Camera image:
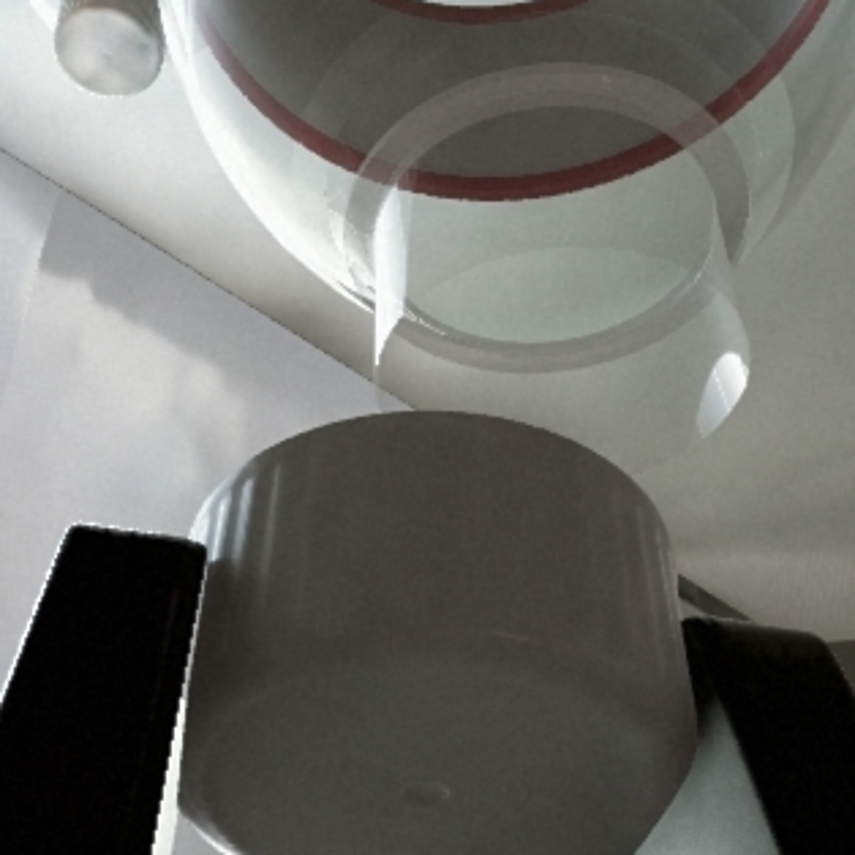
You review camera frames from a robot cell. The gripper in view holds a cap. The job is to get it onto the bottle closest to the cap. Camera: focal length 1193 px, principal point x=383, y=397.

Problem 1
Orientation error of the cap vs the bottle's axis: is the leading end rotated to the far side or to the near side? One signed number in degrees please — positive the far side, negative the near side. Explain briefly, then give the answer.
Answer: If it were straight, the cap would be seen about 59° from end-on
It's seen about 52° from end-on
Its tail end leans 59 - 52 = 7° to the near side, so its leading end points to the far side
So: 7

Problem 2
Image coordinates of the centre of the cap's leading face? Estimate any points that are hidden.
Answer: x=427, y=585

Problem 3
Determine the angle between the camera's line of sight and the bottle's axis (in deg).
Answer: 43 deg

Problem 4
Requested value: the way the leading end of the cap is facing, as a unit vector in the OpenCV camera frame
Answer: [0.03, -0.68, 0.73]

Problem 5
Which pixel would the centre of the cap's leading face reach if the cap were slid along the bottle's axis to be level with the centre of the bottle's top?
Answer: x=421, y=254

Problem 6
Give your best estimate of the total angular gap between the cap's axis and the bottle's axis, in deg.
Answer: 7 deg
